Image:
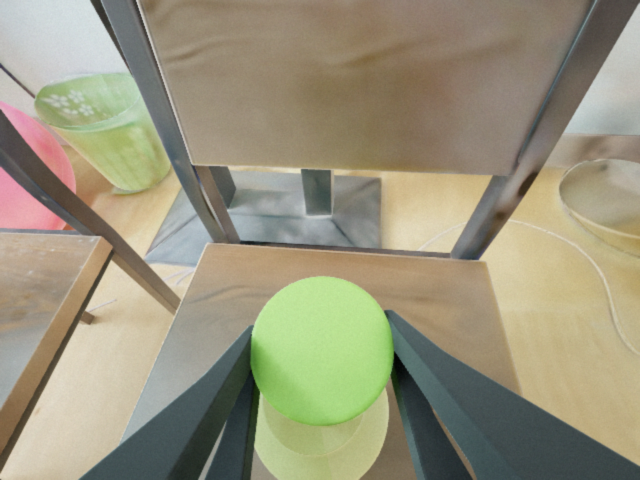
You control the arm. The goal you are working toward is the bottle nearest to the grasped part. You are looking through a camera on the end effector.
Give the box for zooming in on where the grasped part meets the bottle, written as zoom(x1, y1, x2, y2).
zoom(150, 150, 480, 480)
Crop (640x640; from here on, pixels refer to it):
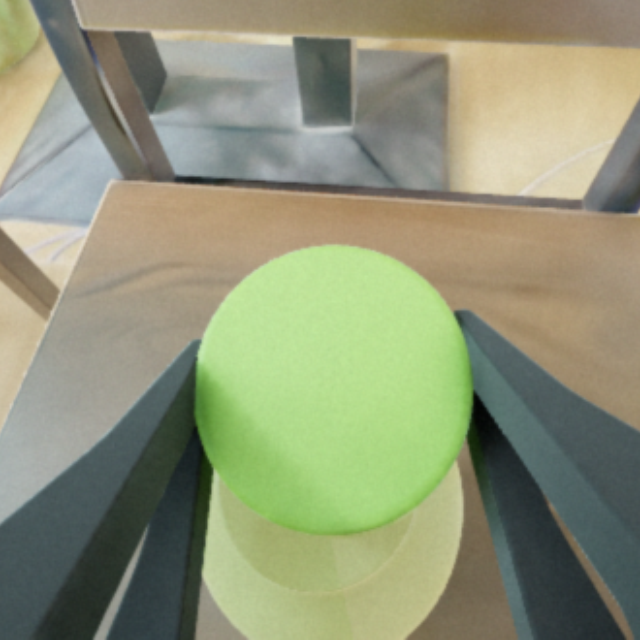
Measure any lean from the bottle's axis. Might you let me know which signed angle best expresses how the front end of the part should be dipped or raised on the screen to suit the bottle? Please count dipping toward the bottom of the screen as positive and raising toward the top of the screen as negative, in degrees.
+2°
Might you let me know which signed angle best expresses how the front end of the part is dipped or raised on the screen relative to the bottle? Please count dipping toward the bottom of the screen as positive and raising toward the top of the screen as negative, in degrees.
-2°
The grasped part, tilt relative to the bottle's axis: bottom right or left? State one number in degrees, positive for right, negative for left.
1
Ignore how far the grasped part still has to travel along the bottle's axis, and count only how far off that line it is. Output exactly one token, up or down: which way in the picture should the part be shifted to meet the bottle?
down
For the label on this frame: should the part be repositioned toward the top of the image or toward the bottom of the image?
Bottom
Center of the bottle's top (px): (316, 466)
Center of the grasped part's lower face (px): (337, 398)
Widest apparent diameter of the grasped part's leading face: 253 px
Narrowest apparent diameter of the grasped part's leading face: 238 px
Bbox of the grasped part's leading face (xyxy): [219, 286, 458, 537]
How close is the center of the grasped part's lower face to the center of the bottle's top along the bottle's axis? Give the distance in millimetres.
Hard to tell when looking along the axis: about 4 to 18 mm. A side view would settle it.
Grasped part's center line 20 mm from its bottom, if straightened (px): (333, 368)
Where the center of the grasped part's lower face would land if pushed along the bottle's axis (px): (338, 407)
